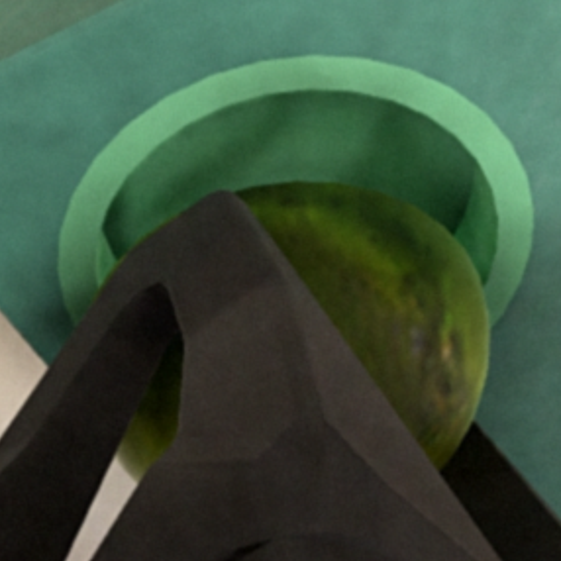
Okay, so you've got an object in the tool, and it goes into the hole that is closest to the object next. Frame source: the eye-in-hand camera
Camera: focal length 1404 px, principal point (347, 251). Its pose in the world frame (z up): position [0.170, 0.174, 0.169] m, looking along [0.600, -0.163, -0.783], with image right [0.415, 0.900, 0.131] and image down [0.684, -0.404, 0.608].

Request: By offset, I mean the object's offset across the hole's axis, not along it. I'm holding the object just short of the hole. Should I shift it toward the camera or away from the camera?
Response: I should shift it toward the camera.

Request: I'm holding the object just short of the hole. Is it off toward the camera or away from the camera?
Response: It's off away from the camera.
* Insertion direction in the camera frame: [-0.13, -0.61, 0.78]

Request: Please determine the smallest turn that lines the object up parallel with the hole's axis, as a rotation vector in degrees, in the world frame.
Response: [0, 1, 0]

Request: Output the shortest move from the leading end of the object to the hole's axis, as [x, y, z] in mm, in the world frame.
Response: [-4.6, 4.8, 0.0]
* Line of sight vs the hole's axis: 38°

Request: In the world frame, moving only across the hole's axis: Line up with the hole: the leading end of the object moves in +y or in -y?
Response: +y
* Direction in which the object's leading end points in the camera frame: [-0.13, -0.59, 0.79]
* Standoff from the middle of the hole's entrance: 7.4 mm
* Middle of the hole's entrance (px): (299, 258)
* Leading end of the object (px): (286, 342)
